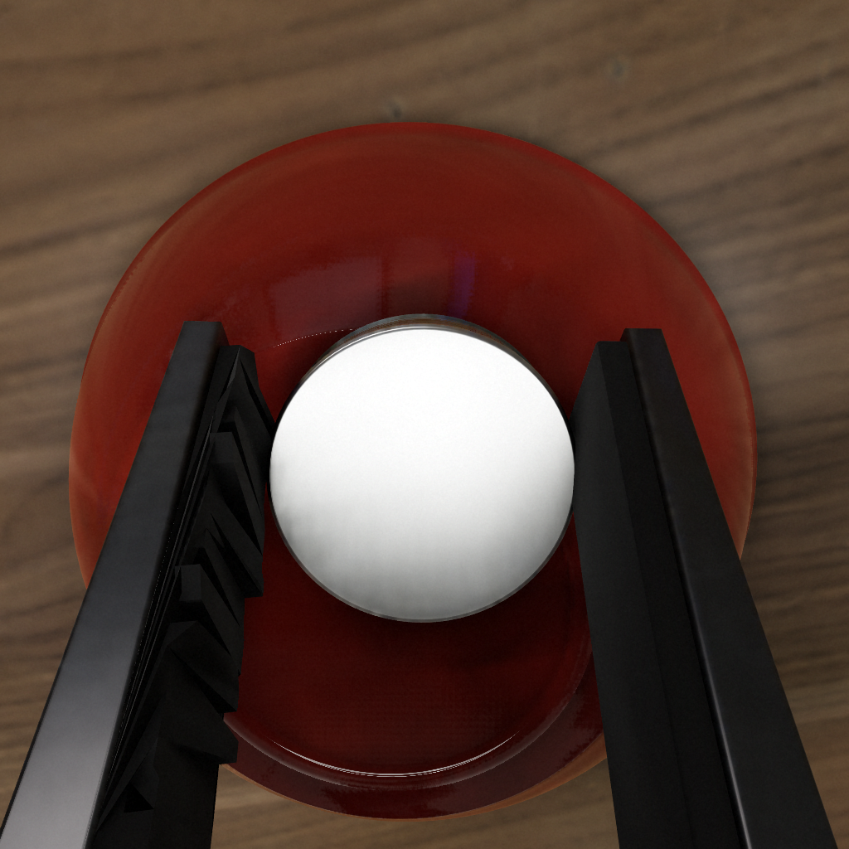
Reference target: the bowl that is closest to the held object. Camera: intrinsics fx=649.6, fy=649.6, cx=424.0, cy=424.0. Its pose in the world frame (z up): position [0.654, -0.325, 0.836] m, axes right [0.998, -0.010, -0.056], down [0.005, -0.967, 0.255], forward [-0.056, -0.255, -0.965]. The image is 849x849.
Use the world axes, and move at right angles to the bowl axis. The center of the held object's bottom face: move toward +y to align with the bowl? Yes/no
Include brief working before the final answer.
Move to the right ≈ -1.2 mm, along [0.98, -0.22, 0.00]
Move further from the camera ≈ 27.6 mm, along [-0.22, -0.98, 0.00]
y: -1.2 × -0.22 + 27.6 × -0.98 = -26.8 mm
=> No
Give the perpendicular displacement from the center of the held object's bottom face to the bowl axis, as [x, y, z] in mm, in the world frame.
[-7.2, -26.7, 0.0]
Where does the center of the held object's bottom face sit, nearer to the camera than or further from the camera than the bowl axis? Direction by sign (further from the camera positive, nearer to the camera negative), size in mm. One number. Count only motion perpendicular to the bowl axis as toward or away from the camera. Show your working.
Leading end at (422, 453), bowl at (379, 608)
Gap along the axis ≈ 4.3 mm
Pushed straight on, it lands at (423, 444)
Its miss has a component of 169.4 px nearer to the camera
Scale that way ≈ 6.14 px/mm
Offset = 169.4 / 6.14 = 27.6 mm
=> -27.6
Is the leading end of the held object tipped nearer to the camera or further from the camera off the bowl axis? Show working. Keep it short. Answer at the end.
If it were straight, the held object would be seen about 18° from end-on
It's seen about 16° from end-on
Its back end leans 18 - 16 = 2° nearer to the camera, so its leading end points further from the camera
=> Further
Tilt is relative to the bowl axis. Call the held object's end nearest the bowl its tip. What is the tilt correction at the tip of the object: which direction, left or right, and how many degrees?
Right, 3°
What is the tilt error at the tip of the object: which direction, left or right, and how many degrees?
Left, 3°
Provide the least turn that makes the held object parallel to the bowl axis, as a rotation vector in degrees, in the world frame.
[2, -4, 0]
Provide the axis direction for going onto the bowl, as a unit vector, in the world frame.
[0.00, 0.00, -1.00]
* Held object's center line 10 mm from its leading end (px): (422, 475)
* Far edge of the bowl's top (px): (345, 764)
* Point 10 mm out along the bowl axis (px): (371, 646)
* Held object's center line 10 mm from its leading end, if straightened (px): (417, 478)
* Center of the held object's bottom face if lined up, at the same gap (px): (376, 624)
